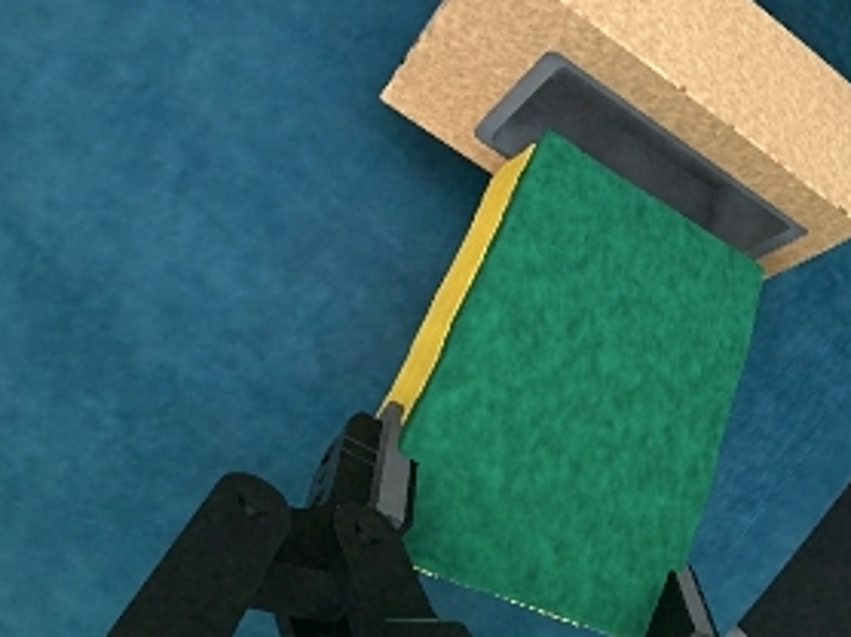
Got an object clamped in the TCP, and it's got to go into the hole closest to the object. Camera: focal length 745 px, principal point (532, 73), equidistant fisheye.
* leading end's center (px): (628, 219)
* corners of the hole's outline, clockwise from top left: (485, 138), (563, 63), (792, 227), (696, 276)
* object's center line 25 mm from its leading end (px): (598, 302)
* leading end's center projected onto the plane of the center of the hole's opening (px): (630, 211)
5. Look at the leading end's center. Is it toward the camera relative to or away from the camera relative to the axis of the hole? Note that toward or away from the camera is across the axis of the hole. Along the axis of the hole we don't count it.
away
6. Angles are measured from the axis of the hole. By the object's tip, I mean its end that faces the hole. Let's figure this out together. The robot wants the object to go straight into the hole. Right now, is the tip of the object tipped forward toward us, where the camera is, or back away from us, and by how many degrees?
Forward toward us, 6 degrees.
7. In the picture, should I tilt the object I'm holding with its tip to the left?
Yes
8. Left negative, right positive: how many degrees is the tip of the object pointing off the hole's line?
3°
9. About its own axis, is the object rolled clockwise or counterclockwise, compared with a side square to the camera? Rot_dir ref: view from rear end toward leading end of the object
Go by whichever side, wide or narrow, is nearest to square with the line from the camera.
clockwise
